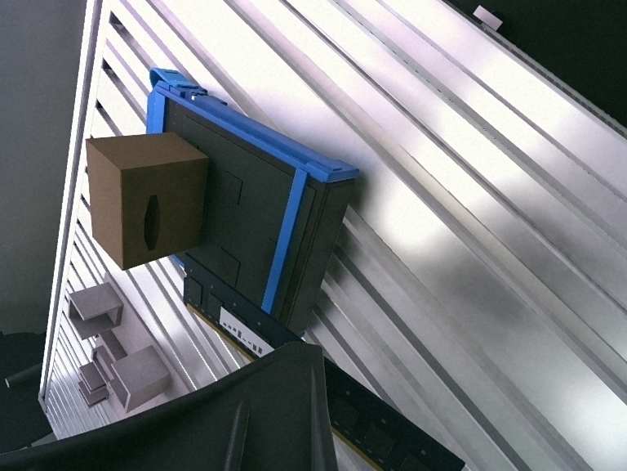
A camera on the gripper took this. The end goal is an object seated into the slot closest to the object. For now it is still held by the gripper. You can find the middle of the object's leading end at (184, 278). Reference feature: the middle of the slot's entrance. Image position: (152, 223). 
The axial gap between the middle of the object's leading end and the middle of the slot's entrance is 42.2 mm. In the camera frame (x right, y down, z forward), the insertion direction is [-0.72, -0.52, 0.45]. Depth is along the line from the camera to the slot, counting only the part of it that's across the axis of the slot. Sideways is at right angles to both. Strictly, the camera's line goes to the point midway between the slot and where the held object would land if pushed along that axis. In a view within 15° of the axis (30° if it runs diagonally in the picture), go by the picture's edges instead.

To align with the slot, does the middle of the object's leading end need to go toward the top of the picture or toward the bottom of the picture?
up
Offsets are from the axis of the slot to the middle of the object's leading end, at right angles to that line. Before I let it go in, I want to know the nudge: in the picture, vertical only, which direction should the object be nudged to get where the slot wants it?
Up
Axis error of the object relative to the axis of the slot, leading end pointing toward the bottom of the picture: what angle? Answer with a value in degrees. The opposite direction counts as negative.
4.7
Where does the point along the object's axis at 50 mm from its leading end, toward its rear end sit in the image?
(259, 338)
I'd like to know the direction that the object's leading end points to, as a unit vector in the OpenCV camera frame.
[-0.77, -0.44, 0.45]
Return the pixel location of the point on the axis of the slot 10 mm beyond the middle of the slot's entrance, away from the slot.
(162, 233)
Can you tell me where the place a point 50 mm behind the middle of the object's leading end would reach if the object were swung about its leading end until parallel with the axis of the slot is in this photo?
(253, 347)
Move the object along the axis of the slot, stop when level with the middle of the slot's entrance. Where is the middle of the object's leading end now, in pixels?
(139, 233)
